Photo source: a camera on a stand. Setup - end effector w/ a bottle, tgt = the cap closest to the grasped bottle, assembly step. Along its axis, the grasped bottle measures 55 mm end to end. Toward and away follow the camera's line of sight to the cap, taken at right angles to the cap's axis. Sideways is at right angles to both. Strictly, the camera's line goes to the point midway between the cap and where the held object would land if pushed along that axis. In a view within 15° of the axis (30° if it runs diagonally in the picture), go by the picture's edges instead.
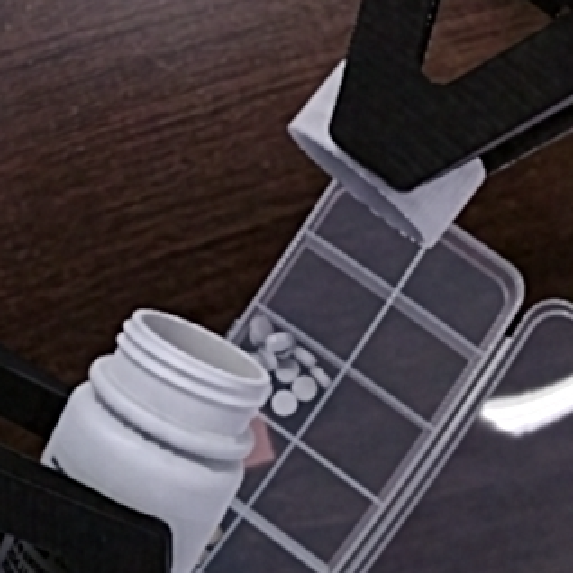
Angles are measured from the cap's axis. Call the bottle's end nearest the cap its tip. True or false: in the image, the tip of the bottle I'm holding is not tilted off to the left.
False
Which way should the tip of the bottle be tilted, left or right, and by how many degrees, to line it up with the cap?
Right, 13.3 degrees
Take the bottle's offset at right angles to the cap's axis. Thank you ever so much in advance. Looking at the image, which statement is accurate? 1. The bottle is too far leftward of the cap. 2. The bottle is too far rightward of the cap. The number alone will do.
1
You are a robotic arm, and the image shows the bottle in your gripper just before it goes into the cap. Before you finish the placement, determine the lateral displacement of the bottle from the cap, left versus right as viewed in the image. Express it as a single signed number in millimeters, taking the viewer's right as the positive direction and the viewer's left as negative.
-3.2 mm
